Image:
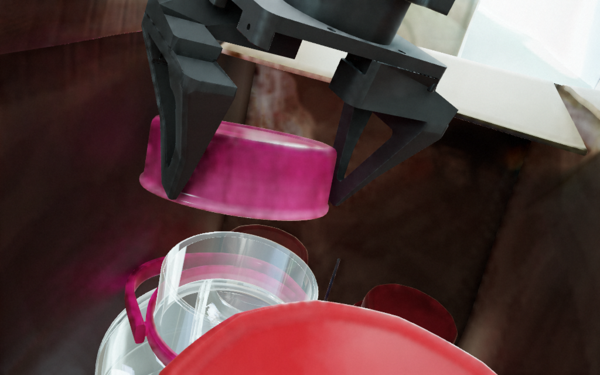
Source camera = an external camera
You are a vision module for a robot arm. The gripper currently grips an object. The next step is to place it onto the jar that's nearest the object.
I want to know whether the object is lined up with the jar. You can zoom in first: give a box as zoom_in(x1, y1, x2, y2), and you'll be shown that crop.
zoom_in(20, 35, 360, 375)
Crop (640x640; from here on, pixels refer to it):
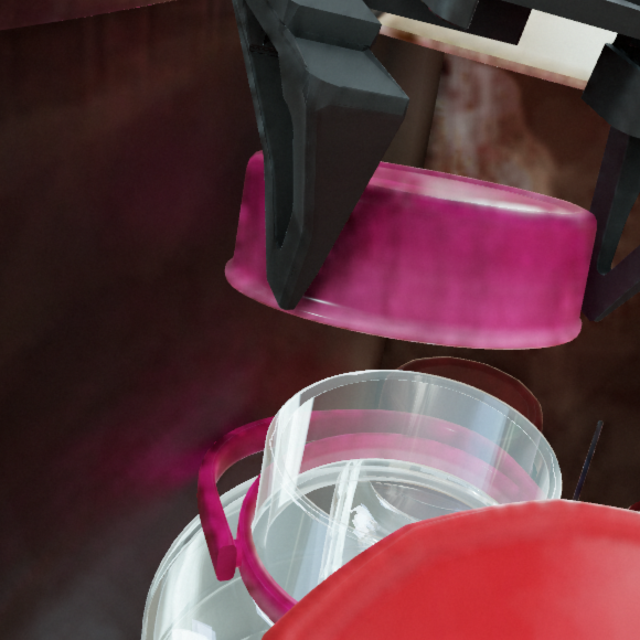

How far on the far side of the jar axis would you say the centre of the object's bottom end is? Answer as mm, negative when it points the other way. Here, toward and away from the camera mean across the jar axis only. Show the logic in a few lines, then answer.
Bottom at [407, 297], jar at [419, 449]
Gap along the axis ≈ 52.1 mm
Pushed straight on, it lands at [379, 433]
Its miss has a component of 7.5 px farther from the camera
Scale that way ≈ 1.76 px/mm
Offset = 7.5 / 1.76 = 4.3 mm
So: 4.3

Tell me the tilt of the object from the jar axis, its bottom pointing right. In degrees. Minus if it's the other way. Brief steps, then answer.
Bottom at [407, 297]
30 mm back along its center line: [423, 202]
If it were straight, that would be at [426, 209]
The difference has a component of 4.5 px left
At about 3.33 px/mm, that's 4.5 / 3.33 = 1.4 mm
Its top leans asin(1.4 / 30) = 3° that way, so its bottom points right
So: 3

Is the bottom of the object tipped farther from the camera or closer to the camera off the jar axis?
Closer

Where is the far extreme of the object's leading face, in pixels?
[419, 268]

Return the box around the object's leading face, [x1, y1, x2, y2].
[225, 256, 580, 349]

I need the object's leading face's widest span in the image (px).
360 px

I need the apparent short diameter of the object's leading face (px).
73 px

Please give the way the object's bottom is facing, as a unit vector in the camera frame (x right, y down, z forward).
[-0.19, 0.97, 0.17]

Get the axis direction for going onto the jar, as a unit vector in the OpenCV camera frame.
[-0.24, 0.88, 0.41]

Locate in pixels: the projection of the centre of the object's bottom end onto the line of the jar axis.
[451, 312]
